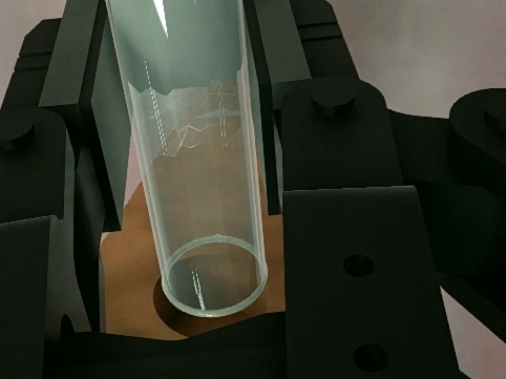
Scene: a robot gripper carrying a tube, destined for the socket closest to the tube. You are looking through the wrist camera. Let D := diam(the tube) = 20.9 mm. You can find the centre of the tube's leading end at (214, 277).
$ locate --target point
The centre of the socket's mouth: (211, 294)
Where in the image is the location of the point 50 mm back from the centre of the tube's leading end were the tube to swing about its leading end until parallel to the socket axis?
(219, 53)
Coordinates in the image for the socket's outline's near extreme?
(210, 340)
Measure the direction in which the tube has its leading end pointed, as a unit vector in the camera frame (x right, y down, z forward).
[0.09, 0.79, 0.61]
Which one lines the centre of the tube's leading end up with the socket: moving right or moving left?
left
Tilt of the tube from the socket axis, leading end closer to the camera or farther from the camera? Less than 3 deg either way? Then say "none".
none
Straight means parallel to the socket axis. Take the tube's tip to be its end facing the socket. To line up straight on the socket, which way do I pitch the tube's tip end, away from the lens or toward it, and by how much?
Toward the lens, 1.7°
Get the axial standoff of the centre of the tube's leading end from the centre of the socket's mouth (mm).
6.9 mm
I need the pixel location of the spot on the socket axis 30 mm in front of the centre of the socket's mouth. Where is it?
(213, 179)
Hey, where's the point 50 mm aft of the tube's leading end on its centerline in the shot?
(183, 59)
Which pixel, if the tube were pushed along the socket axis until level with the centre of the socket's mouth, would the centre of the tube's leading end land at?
(214, 301)
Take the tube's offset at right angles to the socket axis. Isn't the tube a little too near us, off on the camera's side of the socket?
Yes
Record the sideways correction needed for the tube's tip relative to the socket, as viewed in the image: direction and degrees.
Left, 6.5°
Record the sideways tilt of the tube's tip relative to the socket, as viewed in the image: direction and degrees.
Right, 6.5°
